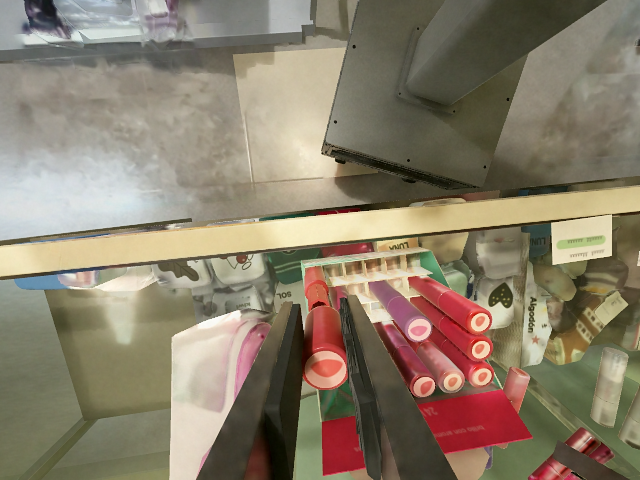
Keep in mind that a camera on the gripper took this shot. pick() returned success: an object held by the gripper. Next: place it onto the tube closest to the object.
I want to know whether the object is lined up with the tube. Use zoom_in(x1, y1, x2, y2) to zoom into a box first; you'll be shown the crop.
zoom_in(270, 250, 400, 380)
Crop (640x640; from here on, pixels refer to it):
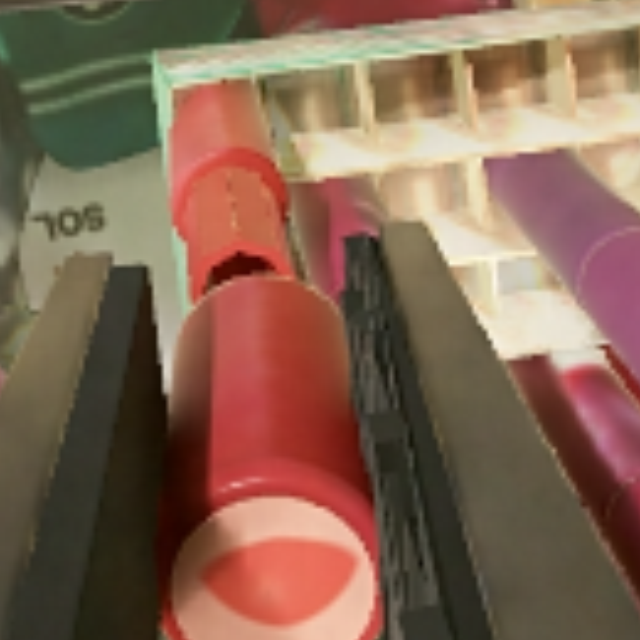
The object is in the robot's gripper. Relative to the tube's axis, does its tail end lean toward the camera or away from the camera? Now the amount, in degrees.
0 degrees
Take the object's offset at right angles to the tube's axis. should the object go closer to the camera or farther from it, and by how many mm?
farther from the camera, 5.9 mm
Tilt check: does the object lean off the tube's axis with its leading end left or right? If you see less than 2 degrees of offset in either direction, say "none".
right
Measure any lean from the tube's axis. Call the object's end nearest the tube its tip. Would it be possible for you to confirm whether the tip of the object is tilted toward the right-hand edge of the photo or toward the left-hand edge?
It is tilted toward the right-hand edge.
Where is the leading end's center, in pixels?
(264, 357)
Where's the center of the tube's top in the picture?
(244, 291)
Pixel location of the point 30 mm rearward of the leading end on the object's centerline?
(273, 588)
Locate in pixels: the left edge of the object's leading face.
(174, 370)
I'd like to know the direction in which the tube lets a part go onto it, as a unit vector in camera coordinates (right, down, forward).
[-0.07, -0.15, 0.99]
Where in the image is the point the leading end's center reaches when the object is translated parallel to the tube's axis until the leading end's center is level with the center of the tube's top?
(243, 243)
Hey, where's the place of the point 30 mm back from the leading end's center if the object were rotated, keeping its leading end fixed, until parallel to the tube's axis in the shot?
(304, 582)
